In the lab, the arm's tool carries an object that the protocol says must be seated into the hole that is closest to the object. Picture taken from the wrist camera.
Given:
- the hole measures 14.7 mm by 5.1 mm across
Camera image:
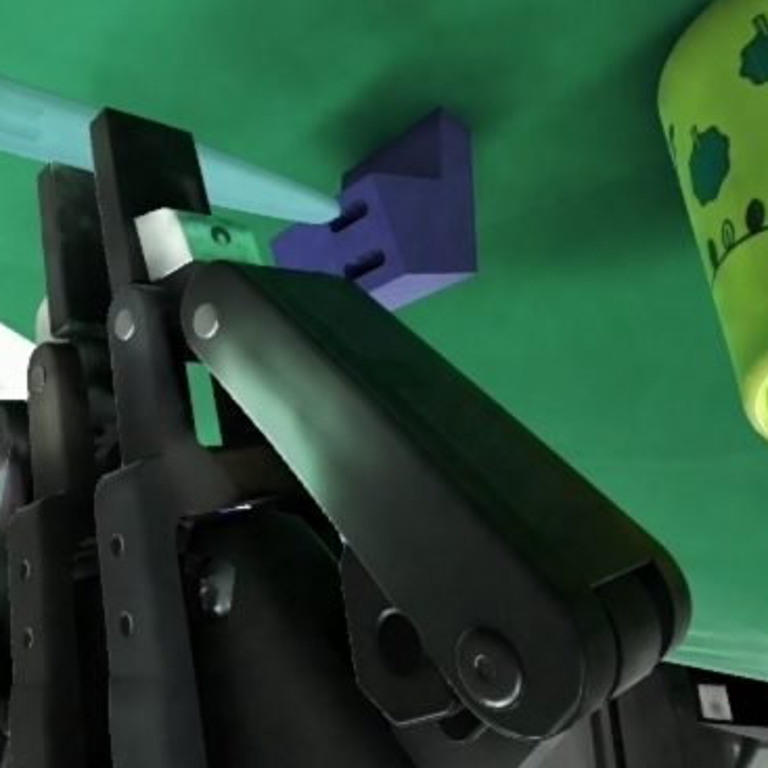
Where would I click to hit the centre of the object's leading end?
(335, 214)

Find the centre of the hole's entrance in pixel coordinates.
(347, 216)

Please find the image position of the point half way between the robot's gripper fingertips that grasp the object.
(113, 151)

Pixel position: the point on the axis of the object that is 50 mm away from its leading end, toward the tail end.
(190, 171)

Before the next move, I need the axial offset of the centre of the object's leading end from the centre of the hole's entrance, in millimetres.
4.0 mm

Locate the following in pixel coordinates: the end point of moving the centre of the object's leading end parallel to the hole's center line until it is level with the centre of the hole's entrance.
(345, 215)

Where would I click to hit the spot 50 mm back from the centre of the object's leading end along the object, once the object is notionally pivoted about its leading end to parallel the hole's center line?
(181, 206)

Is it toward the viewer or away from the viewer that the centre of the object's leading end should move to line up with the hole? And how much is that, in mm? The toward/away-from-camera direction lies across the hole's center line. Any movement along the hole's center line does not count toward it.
toward, 0.7 mm

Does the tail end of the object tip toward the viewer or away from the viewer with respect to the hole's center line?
toward

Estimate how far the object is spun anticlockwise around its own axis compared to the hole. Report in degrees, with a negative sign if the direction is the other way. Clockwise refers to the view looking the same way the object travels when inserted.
3

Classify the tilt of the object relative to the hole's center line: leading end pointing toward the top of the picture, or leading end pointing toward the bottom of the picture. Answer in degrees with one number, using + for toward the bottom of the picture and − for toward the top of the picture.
9

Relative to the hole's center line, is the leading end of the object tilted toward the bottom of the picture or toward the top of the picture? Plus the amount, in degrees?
down, 9 deg

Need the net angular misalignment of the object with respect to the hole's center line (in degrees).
10 deg
